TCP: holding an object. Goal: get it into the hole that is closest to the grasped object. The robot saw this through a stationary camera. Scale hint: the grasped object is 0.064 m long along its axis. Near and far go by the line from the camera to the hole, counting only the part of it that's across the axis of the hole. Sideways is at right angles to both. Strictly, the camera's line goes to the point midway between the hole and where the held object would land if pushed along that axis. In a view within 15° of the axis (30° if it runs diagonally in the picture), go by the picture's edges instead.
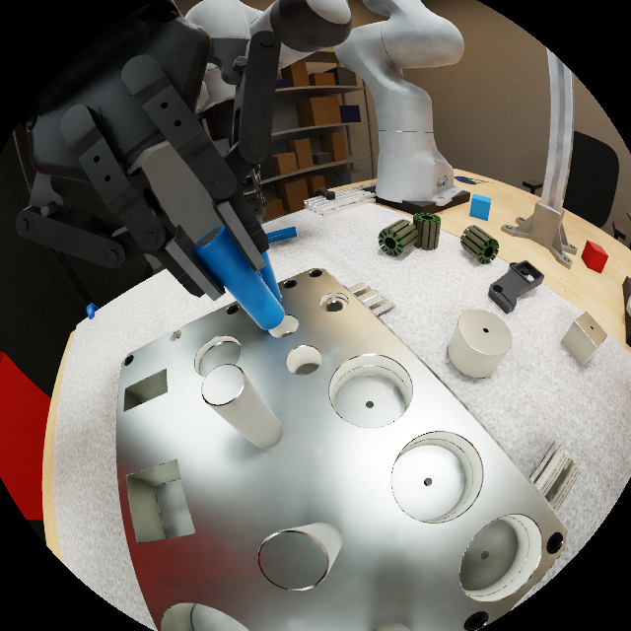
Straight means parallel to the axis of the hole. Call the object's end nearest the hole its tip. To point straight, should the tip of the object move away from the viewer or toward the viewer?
toward
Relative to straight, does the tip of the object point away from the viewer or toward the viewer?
away
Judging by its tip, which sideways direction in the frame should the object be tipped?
Left
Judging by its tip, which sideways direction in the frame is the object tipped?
Right
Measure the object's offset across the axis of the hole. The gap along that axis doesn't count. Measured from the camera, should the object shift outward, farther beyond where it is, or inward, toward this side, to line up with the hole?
Inward
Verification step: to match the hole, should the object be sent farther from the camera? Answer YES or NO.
NO
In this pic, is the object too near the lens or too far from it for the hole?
Too far
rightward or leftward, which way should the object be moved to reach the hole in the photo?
rightward
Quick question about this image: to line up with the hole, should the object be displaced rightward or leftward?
It should be displaced rightward.
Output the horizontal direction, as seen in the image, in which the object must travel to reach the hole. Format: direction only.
right
